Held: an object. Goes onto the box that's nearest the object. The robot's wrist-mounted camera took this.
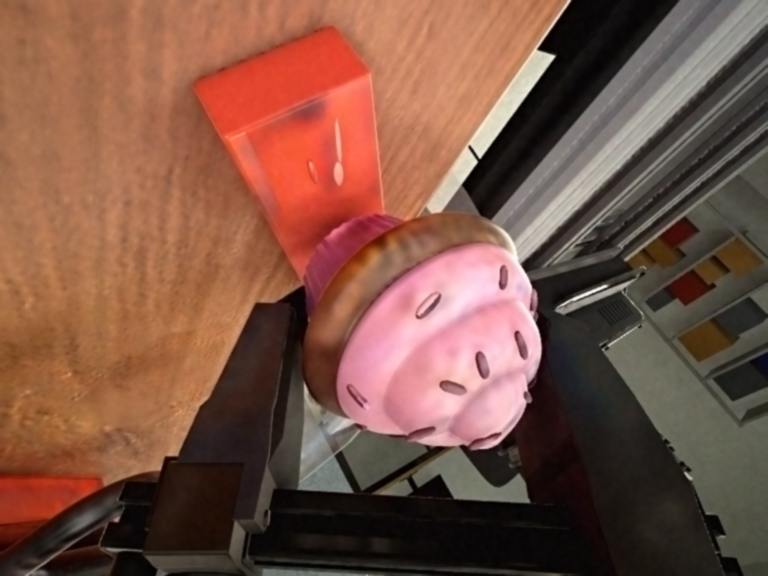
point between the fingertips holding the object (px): x=412, y=320
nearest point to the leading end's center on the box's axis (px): x=359, y=271
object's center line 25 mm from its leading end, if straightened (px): x=410, y=353
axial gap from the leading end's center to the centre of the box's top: 11 mm

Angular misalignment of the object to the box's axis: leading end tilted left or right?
left

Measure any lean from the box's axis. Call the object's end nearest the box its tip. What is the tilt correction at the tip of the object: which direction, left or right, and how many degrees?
Right, 8°
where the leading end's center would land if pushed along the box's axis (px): x=338, y=235
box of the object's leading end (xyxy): [299, 210, 410, 318]
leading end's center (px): x=357, y=267

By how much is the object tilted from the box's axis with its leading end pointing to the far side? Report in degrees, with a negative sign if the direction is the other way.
18

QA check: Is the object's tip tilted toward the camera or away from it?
The tip is tilted 18° away from the camera.

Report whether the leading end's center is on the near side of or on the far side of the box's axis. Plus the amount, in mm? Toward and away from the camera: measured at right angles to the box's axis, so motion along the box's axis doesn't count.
2 mm to the near side

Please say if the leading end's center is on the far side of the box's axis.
no
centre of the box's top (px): x=340, y=239
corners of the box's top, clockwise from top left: x=220, y=139, x=373, y=69, x=393, y=284, x=323, y=322
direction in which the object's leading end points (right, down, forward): [-0.53, -0.57, 0.63]
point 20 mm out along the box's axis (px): x=377, y=301
